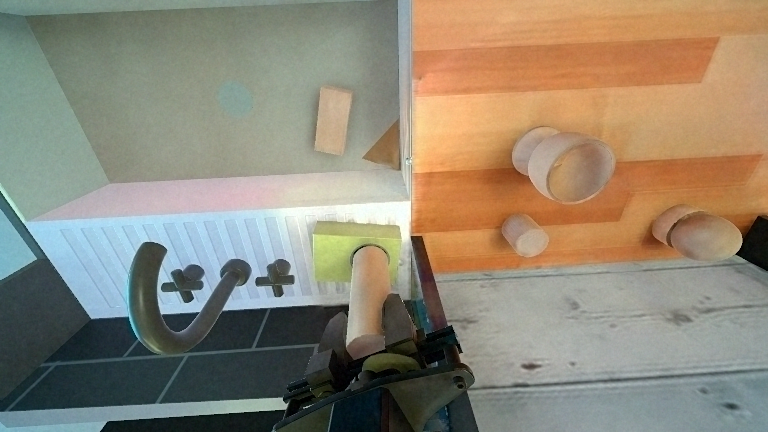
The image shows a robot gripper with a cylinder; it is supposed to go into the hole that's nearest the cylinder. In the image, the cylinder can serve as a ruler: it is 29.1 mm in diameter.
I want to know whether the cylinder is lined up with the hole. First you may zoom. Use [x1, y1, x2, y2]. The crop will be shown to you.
[260, 190, 460, 390]
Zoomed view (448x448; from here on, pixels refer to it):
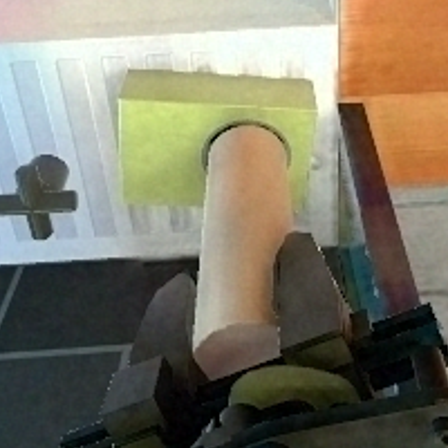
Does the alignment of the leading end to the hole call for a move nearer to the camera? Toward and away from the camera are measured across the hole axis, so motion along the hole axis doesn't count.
No
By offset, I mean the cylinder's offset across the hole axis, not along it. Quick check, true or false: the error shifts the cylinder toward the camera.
True
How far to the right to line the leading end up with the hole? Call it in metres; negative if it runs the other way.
-0.0004
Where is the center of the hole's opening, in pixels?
(246, 157)
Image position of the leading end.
(247, 158)
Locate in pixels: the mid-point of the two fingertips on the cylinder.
(253, 280)
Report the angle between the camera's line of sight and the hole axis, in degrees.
36
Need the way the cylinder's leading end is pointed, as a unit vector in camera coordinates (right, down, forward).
[-0.05, -0.45, 0.89]
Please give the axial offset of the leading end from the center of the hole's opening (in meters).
0.0096
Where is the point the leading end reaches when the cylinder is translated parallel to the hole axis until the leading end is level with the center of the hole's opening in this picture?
(247, 143)
